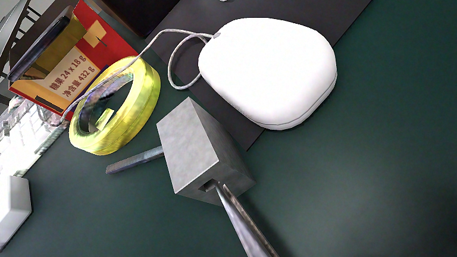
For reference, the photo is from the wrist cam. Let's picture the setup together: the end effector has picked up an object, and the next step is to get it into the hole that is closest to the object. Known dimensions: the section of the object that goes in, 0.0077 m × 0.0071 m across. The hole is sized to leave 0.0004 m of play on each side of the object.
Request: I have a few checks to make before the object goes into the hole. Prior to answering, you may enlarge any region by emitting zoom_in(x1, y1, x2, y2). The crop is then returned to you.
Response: zoom_in(160, 130, 280, 250)
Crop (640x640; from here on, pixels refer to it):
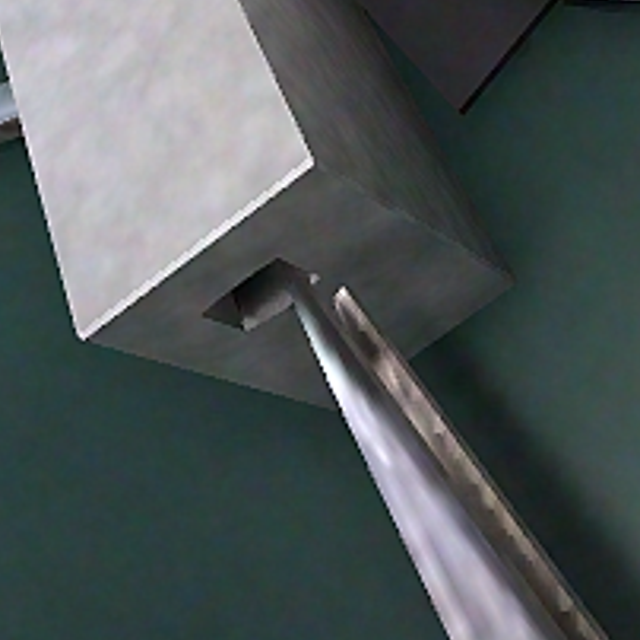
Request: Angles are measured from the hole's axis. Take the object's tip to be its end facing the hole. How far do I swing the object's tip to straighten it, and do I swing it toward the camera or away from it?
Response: 5°, toward the camera
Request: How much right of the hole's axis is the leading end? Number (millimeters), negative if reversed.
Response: 4.7
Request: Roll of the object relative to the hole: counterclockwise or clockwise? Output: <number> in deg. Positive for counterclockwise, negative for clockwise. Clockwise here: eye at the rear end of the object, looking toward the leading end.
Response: 10
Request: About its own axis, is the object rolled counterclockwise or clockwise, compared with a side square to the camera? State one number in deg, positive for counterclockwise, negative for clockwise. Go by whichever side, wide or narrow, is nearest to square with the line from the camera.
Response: 29
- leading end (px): (320, 288)
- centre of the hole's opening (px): (262, 296)
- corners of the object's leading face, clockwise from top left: (299, 274), (352, 286), (339, 301), (285, 289)
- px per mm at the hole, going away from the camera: 5.5
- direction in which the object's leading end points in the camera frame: [-0.47, -0.56, 0.68]
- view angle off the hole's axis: 62 degrees
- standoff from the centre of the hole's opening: 1.9 mm
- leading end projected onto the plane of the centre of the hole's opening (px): (312, 270)
